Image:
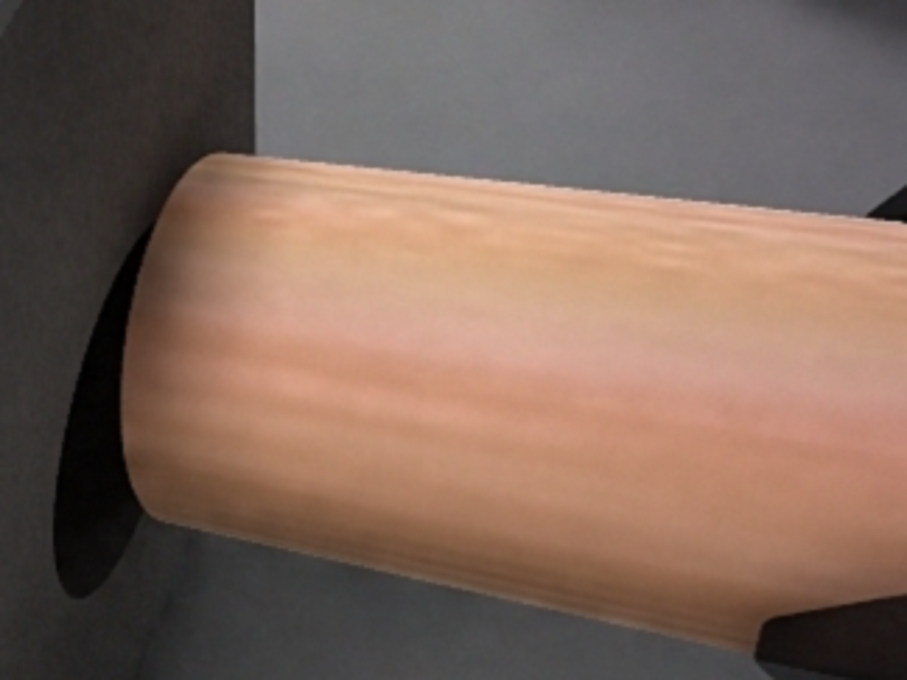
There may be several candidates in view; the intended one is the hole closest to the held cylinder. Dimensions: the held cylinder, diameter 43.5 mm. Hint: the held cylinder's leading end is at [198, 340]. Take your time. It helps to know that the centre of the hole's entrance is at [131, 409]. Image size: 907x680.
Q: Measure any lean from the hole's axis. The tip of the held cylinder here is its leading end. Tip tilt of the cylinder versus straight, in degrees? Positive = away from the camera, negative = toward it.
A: +8°
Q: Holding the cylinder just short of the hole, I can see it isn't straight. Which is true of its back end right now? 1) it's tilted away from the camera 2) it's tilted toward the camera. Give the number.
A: 2
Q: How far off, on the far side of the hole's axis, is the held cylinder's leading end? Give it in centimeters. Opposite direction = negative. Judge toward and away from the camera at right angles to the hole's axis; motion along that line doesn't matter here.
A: 0.6
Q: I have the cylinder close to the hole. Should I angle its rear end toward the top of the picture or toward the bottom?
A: Bottom
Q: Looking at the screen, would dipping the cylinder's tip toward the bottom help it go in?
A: No
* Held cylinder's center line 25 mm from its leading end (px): [408, 374]
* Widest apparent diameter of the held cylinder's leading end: 370 px
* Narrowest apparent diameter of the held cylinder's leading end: 130 px
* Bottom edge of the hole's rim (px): [85, 597]
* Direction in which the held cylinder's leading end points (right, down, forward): [-0.92, -0.17, 0.34]
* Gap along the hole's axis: 0.4 cm
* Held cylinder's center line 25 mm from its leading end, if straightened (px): [407, 390]
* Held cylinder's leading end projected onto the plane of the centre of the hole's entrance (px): [165, 332]
